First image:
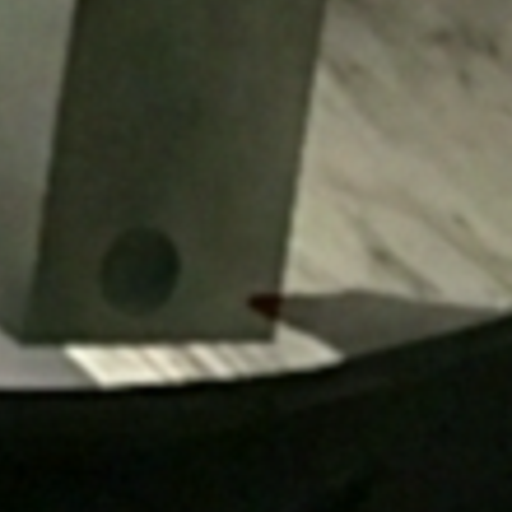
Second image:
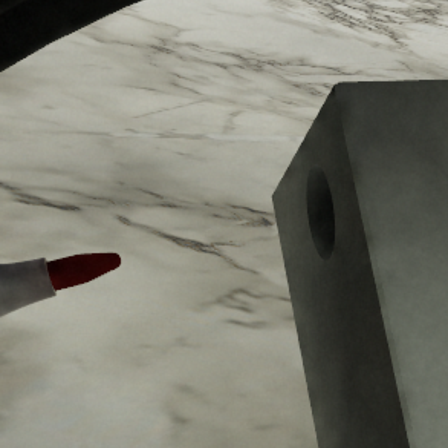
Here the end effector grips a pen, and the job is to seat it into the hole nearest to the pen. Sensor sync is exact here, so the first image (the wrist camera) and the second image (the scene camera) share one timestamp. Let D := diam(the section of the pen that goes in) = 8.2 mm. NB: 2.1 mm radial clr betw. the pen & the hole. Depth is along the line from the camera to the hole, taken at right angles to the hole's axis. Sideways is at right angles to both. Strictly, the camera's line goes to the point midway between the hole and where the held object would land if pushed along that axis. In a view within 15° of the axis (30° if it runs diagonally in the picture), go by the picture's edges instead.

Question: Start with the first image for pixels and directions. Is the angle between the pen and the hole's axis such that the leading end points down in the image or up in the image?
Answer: Down
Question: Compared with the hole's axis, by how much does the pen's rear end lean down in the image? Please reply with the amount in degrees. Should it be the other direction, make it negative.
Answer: -9
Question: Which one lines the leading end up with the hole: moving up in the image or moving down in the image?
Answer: Down
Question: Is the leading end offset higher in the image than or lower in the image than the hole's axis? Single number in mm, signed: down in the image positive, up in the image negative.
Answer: -2.8
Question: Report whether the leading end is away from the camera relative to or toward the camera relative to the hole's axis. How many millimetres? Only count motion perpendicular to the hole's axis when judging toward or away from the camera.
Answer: 0.0 mm
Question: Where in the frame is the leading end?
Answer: (250, 301)
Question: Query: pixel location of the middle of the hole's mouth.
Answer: (140, 272)
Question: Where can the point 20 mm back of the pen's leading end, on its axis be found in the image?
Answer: (380, 328)
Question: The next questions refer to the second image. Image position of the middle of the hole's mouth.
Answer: (320, 212)
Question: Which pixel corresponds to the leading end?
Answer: (120, 258)
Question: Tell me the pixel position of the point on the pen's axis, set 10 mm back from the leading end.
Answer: (19, 284)
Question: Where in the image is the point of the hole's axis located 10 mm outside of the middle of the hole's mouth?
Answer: (237, 221)
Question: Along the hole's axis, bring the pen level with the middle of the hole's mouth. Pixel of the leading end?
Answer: (322, 234)
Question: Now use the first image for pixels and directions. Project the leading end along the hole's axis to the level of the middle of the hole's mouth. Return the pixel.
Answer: (149, 253)
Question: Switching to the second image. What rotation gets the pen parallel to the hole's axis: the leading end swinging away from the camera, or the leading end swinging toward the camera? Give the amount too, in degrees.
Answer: Away, 5°
